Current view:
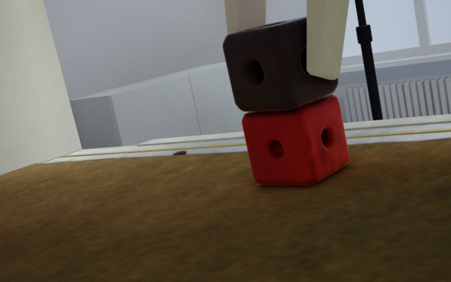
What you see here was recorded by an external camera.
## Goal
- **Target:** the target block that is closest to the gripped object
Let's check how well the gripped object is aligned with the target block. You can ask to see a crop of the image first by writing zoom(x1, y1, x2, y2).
zoom(200, 0, 390, 190)
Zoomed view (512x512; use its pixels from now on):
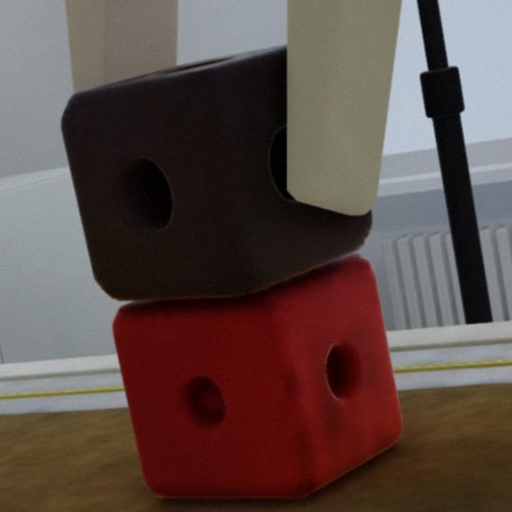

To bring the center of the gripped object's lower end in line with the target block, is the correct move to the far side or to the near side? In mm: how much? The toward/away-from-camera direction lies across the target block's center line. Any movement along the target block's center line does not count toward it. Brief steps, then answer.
Lower end at (238, 275), target block at (240, 277)
Gap along the axis ≈ 1.0 mm
Pushed straight on, it lands at (239, 281)
Its miss has a component of 3.4 px to the near side
Scale that way ≈ 0.8 px/mm
Offset = 3.4 / 0.8 = 4.2 mm
Answer: far side, 4.2 mm

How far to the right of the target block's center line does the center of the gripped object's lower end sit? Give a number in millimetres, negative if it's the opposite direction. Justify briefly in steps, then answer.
Lower end at (238, 275), target block at (240, 277)
Gap along the axis ≈ 1.0 mm
Pushed straight on, it lands at (239, 281)
Its miss has a component of 2.0 px left
Scale that way ≈ 6.15 px/mm
Offset = 2.0 / 6.15 = 0.3 mm
Answer: -0.3

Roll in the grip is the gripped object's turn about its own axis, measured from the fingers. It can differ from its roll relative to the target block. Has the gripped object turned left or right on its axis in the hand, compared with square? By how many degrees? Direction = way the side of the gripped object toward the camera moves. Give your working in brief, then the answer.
Across its lower end, its midline runs from (165, 279) to (316, 271)
Square in the fingers, that would run from (156, 283) to (326, 267)
So it's rolled about 9° left
Answer: left, 9°

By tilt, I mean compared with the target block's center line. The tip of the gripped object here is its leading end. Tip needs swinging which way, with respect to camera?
Toward the camera.

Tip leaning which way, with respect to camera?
Away from the camera.

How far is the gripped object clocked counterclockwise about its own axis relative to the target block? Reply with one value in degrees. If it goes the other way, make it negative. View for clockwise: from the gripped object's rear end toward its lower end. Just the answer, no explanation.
-8

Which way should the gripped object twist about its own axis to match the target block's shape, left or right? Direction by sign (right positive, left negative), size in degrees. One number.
8
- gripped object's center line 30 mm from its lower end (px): (200, 92)
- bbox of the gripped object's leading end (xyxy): [95, 244, 382, 305]
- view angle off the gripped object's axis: 81°
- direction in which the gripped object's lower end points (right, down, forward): [0.22, 0.96, 0.20]
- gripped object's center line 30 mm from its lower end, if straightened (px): (204, 91)
